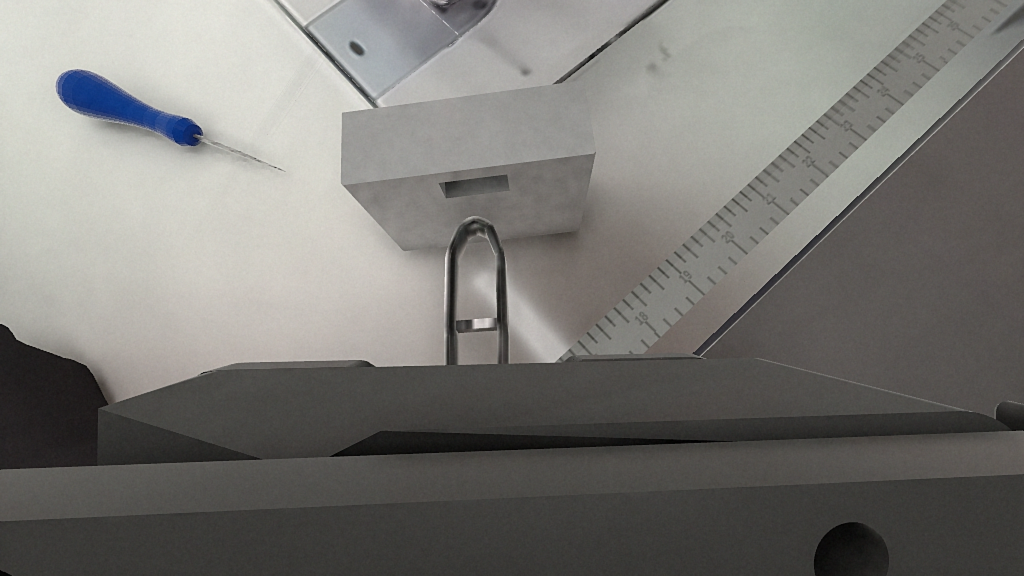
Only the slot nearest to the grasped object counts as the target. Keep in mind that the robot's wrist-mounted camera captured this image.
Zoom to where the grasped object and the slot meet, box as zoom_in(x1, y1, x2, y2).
zoom_in(340, 110, 620, 390)
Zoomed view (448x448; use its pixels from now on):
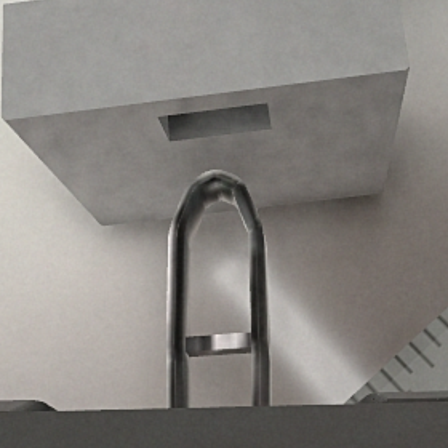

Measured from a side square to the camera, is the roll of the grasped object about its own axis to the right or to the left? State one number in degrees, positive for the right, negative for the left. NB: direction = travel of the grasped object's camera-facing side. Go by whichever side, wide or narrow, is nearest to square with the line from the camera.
-10.0

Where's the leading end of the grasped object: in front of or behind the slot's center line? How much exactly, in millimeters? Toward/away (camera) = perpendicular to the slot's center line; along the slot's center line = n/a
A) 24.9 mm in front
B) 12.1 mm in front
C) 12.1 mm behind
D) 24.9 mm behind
C

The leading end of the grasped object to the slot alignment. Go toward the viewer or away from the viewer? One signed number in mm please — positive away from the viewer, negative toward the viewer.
-12.1

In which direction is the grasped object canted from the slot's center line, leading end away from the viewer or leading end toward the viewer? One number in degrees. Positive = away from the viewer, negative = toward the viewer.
6.2

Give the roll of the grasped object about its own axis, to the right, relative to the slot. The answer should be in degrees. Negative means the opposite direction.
-0.5

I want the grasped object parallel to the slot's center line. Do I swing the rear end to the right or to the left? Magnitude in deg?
4.7° right

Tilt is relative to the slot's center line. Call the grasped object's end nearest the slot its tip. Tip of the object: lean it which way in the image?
Left
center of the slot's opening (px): (216, 123)
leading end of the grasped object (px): (218, 179)
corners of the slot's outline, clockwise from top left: (157, 116), (267, 102), (271, 129), (169, 141)
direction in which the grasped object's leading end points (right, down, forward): [-0.02, -0.93, 0.38]
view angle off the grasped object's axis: 58.9°
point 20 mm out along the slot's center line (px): (223, 215)
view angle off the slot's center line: 60.3°
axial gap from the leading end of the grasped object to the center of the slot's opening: 6.7 mm
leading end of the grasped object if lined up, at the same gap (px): (218, 153)
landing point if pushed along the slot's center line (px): (216, 151)
